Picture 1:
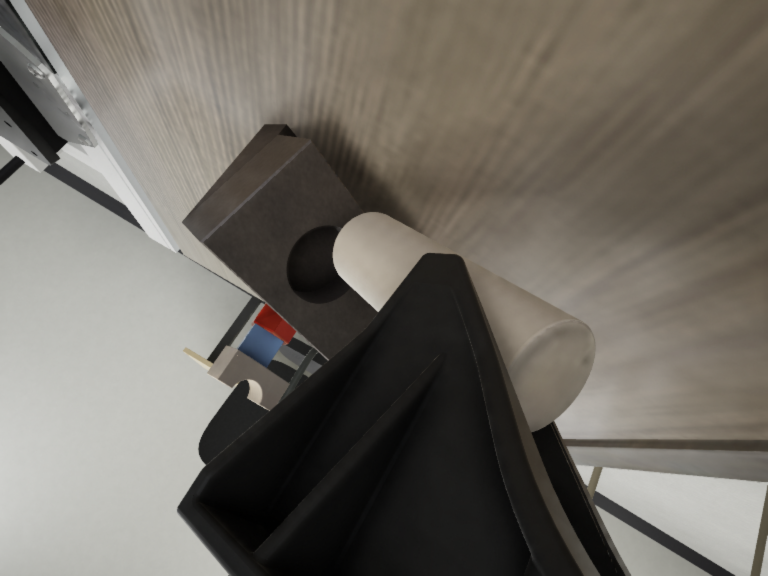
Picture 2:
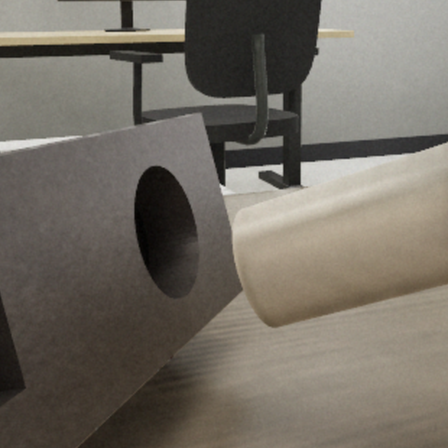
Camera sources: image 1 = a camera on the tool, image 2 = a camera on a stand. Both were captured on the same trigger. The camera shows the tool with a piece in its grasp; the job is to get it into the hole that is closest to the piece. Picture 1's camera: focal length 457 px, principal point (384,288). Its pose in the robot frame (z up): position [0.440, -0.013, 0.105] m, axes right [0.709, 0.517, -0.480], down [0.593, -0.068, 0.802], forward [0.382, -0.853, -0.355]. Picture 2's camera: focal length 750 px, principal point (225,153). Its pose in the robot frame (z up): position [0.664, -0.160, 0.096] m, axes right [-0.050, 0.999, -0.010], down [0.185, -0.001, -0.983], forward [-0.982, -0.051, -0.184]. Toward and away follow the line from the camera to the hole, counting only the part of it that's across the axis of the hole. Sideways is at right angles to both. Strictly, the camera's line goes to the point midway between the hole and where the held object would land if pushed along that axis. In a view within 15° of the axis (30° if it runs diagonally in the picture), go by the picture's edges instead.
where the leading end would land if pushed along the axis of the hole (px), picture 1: (344,238)
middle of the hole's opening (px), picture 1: (325,265)
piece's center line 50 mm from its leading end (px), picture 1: (446,305)
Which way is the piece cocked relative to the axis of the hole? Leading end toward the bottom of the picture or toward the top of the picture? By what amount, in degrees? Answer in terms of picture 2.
down, 5 degrees
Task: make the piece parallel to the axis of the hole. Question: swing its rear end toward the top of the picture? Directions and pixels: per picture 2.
no
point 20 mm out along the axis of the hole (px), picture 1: (348,280)
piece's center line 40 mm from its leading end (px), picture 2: (423,220)
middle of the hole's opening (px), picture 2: (168,231)
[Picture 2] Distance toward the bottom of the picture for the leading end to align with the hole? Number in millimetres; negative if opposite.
-12.6
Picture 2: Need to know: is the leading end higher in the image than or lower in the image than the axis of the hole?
lower
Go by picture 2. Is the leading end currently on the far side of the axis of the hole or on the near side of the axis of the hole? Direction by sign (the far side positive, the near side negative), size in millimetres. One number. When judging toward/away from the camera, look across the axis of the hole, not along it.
5.0
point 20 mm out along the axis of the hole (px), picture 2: (244,215)
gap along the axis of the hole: 19.7 mm
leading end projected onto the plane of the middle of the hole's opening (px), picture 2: (187,280)
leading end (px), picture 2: (260,267)
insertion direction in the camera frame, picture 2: [-0.91, 0.22, 0.35]
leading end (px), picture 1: (368,250)
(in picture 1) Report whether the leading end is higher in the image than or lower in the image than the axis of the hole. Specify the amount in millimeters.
higher, 13.5 mm
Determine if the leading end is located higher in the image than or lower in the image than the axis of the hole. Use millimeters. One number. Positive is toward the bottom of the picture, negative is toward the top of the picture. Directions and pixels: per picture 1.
-13.5
